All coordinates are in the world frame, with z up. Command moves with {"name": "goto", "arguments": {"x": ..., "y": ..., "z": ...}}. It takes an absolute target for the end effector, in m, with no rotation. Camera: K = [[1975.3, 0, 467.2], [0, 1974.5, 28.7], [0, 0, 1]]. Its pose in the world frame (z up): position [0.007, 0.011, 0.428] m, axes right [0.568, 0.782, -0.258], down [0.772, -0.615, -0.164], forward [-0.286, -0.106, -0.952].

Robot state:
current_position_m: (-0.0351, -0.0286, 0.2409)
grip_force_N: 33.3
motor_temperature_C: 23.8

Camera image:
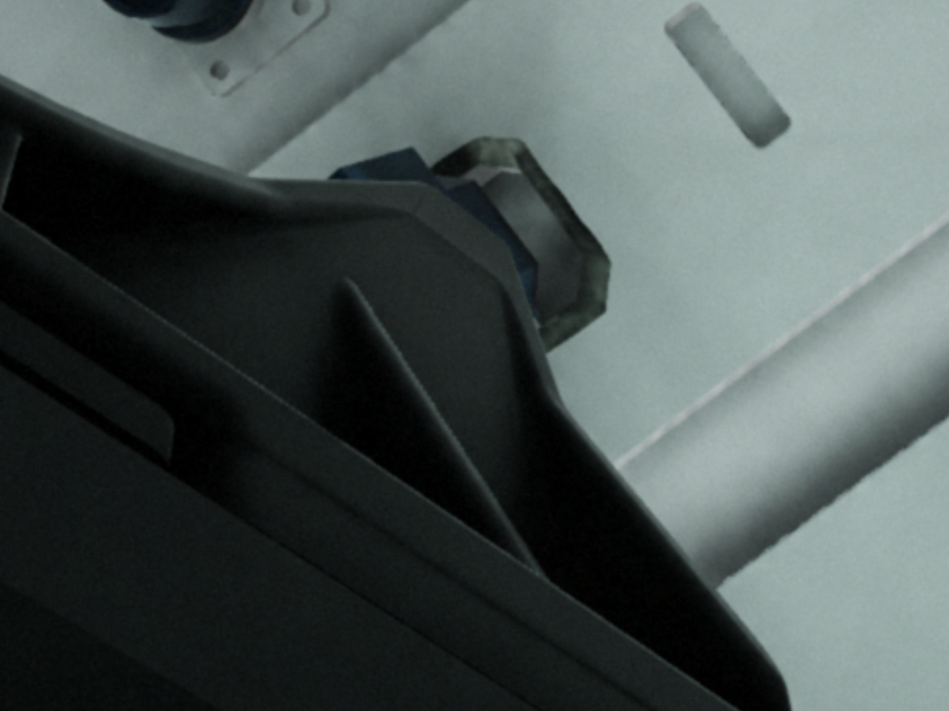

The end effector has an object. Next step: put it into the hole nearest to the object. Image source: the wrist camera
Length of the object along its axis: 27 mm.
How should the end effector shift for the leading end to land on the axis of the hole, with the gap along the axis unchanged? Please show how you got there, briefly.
Now at (-0.0351, -0.0286, 0.2409)
Move by (0.0010, 0.0030, 0.0000)
x: -0.0351 + 0.0010 = -0.0341
y: -0.0286 + 0.0030 = -0.0256
z: 0.2409 + 0.0000 = 0.2409
Final answer: {"name": "goto", "arguments": {"x": -0.0341, "y": -0.0256, "z": 0.2409}}
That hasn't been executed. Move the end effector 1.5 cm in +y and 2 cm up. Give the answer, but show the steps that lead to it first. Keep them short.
Now at (-0.0351, -0.0286, 0.2409)
Move by (0.0000, 0.0150, 0.0200)
x: -0.0351 + 0.0000 = -0.0351
y: -0.0286 + 0.0150 = -0.0136
z: 0.2409 + 0.0200 = 0.2609
Final answer: {"name": "goto", "arguments": {"x": -0.0351, "y": -0.0136, "z": 0.2609}}
